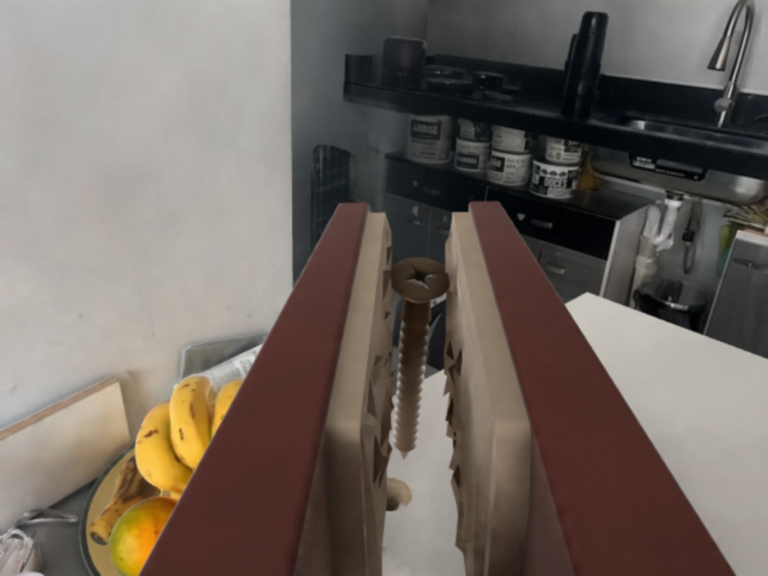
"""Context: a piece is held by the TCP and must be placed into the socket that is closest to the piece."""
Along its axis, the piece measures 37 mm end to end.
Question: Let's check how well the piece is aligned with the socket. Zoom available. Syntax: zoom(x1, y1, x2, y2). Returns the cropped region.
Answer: zoom(190, 156, 610, 576)
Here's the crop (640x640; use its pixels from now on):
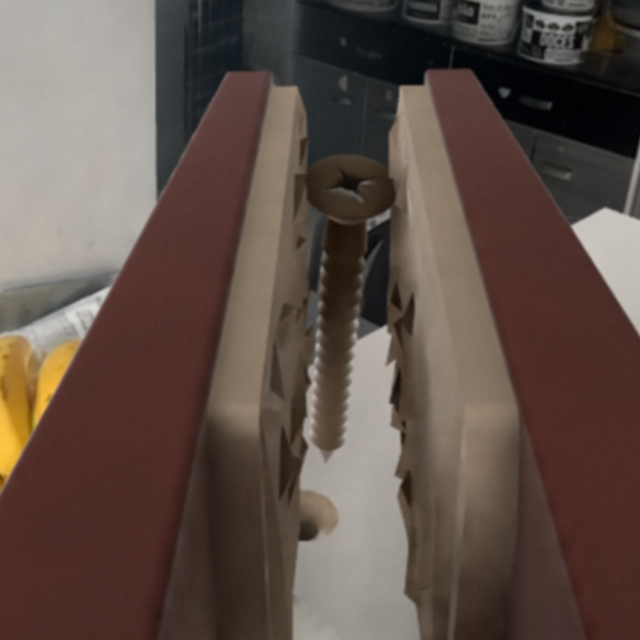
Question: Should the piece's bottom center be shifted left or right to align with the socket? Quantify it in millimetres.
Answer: Left, 1.8 mm
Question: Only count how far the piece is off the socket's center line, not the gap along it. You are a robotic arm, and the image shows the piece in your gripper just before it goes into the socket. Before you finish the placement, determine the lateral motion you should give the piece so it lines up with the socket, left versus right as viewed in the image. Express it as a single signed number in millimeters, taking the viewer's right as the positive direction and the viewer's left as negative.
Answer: -1.8 mm
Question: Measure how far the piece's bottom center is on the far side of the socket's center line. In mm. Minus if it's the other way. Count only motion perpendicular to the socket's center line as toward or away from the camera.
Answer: -3.4
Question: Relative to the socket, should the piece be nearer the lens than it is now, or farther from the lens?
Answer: Farther
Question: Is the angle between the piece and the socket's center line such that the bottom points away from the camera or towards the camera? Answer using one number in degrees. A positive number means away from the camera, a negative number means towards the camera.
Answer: 16
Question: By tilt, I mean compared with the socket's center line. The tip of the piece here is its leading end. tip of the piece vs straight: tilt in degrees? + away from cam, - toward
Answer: +16°
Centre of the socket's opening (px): (303, 514)
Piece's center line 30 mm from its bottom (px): (344, 246)
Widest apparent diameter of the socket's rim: 59 px
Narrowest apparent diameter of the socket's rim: 43 px
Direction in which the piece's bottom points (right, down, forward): [-0.03, 0.76, 0.65]
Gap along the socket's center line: 10.3 mm
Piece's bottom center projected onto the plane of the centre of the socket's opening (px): (318, 540)
